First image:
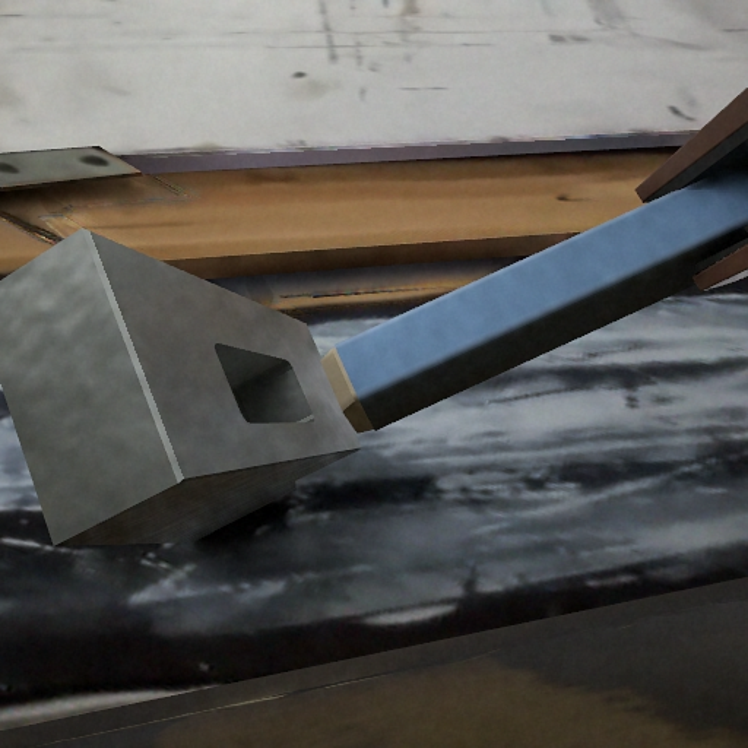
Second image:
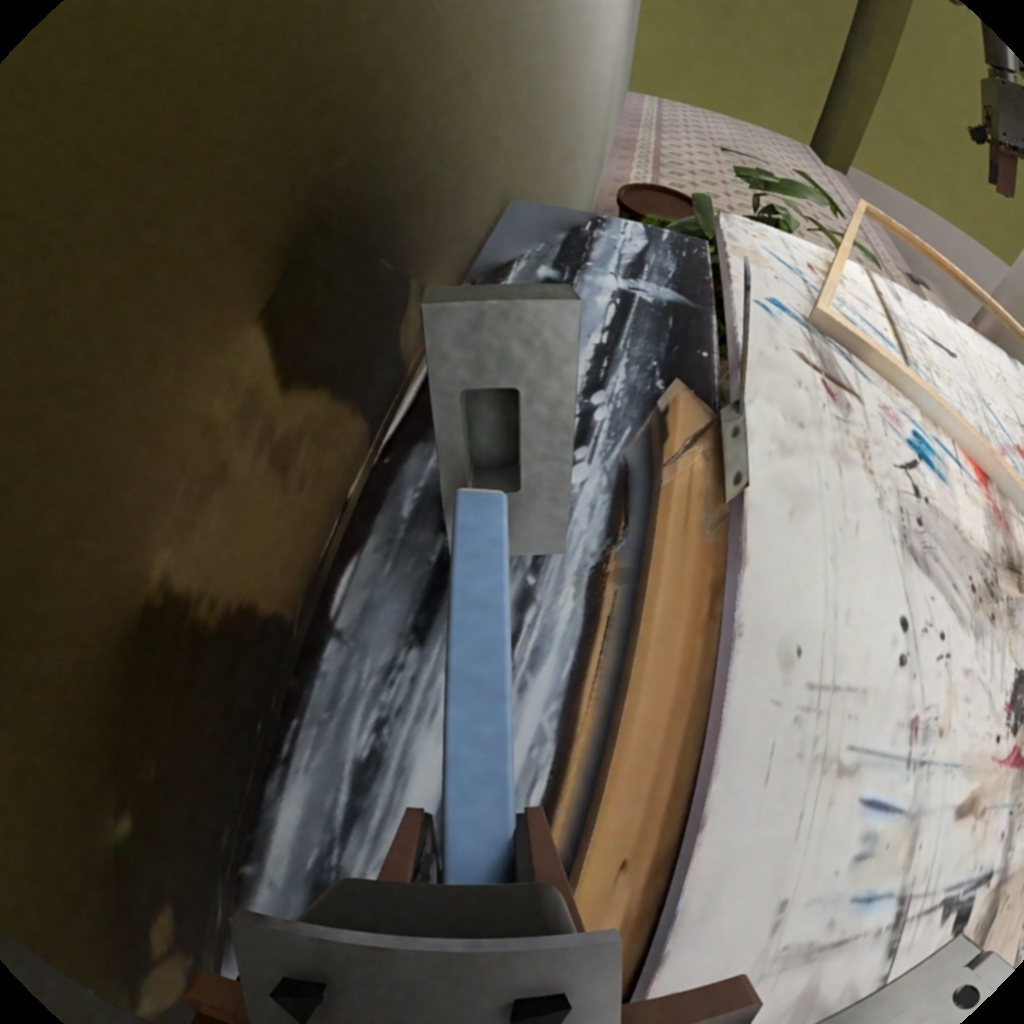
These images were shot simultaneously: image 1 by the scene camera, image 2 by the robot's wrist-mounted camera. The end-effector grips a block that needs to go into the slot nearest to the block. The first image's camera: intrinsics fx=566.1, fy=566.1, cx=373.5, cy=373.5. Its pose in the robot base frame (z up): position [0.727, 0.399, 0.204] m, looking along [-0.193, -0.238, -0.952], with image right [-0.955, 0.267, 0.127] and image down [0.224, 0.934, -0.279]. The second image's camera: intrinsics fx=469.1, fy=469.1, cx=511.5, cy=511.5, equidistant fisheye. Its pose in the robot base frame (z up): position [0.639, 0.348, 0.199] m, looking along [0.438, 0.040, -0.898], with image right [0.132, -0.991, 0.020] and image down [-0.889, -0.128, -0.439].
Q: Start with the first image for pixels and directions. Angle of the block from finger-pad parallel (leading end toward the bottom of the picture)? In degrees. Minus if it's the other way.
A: -1
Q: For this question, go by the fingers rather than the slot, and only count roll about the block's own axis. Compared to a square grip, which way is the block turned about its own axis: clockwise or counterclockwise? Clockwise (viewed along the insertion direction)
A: clockwise
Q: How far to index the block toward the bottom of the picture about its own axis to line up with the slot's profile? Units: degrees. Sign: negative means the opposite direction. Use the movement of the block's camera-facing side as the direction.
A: 8
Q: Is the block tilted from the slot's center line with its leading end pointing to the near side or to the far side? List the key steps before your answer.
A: If it were straight, the block would be seen about 74° from end-on
It's seen about 87° from end-on
Its back end leans 87 - 74 = 13° to the far side, so its leading end points to the near side
So: near side
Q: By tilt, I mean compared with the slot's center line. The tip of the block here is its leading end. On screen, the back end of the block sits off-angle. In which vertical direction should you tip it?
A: Up
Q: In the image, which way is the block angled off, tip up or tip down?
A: Tip up
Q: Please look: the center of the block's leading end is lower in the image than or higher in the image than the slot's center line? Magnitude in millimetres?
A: lower, 10.9 mm
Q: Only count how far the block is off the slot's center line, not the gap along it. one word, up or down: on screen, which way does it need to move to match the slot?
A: up
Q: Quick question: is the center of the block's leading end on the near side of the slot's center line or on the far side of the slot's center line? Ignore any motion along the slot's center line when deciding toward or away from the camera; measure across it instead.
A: far side
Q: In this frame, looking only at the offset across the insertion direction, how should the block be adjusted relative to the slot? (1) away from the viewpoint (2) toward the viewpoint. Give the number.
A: 2
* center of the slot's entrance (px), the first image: (270, 387)
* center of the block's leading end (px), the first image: (339, 399)
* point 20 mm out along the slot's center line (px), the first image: (342, 349)
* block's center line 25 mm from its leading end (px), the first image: (422, 362)
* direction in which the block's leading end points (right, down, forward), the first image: [-0.91, 0.41, -0.03]
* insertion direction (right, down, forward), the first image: [-0.87, 0.45, 0.20]
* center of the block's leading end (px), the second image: (477, 515)
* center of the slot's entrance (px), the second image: (492, 444)
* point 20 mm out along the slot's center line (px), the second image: (491, 478)
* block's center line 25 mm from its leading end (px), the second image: (475, 578)
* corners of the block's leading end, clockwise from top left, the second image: (457, 484), (504, 487), (494, 542), (453, 540)
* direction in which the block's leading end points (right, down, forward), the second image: [-0.02, -0.79, 0.61]
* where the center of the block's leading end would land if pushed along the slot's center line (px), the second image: (478, 502)
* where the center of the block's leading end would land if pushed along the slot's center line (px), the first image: (316, 411)
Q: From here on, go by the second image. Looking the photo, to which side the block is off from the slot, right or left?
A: Left
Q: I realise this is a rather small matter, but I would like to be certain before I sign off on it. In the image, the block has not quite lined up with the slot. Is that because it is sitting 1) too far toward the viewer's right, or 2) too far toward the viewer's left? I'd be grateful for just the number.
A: 2
